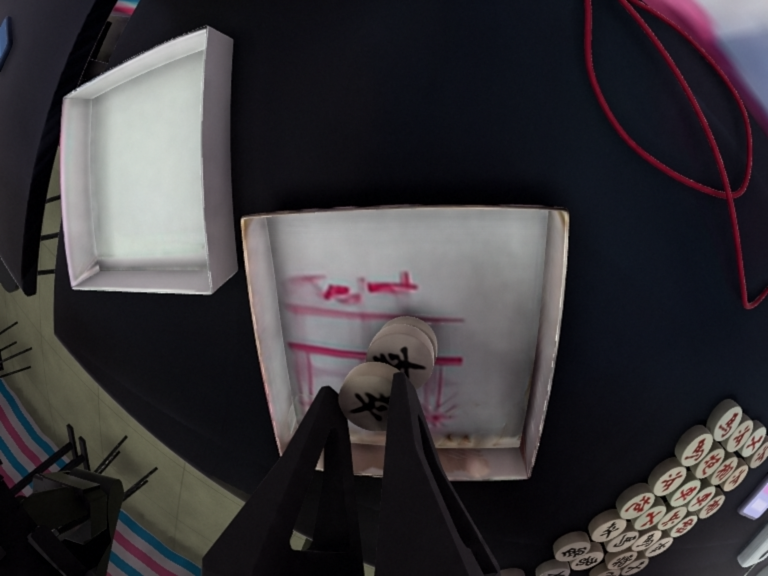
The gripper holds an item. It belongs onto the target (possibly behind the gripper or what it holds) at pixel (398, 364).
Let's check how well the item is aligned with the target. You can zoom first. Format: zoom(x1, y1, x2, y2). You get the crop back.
zoom(330, 300, 510, 480)
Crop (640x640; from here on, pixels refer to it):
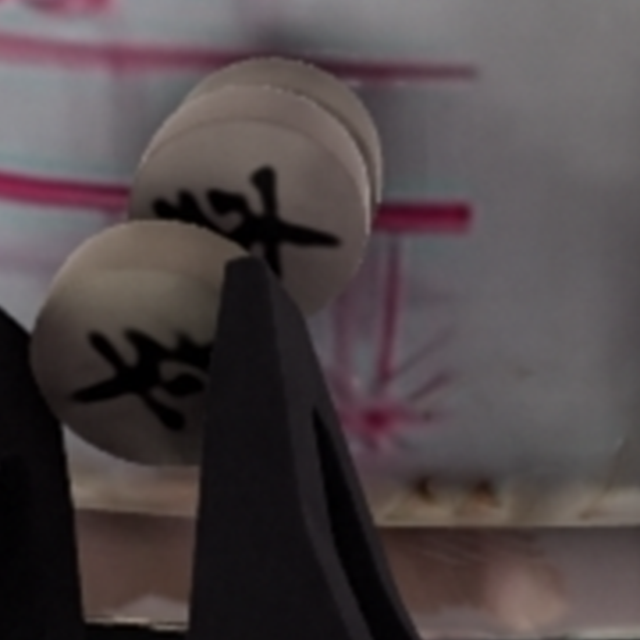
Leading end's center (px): (169, 320)
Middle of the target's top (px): (244, 230)
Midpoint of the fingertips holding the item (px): (133, 307)
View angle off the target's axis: 28.0°
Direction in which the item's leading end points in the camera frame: [0.17, -0.30, 0.94]
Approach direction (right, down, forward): [0.15, -0.25, 0.96]
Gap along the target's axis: 3.3 mm
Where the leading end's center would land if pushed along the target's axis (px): (174, 305)
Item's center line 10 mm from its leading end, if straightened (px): (153, 369)
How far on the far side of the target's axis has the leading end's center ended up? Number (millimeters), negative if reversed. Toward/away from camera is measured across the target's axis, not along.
11.7
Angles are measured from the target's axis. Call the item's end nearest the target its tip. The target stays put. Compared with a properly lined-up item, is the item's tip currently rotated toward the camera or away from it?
The tip is rotated 2.9° toward the camera.
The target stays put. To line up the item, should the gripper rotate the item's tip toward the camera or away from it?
Rotate the tip 2.9° away from the camera.
